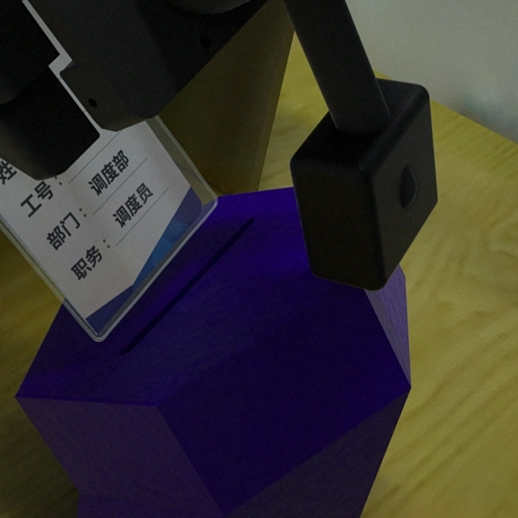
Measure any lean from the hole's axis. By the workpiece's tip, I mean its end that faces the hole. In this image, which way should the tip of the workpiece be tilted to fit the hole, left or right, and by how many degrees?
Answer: Left, 7 degrees

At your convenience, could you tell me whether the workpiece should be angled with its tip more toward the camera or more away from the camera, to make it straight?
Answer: Away

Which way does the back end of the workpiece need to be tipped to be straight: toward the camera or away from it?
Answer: The back end needs to be tipped toward the camera.

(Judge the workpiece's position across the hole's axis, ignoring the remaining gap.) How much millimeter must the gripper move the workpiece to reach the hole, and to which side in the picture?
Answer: 6.9 mm to the right

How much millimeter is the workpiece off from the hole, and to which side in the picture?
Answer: 6.9 mm to the left
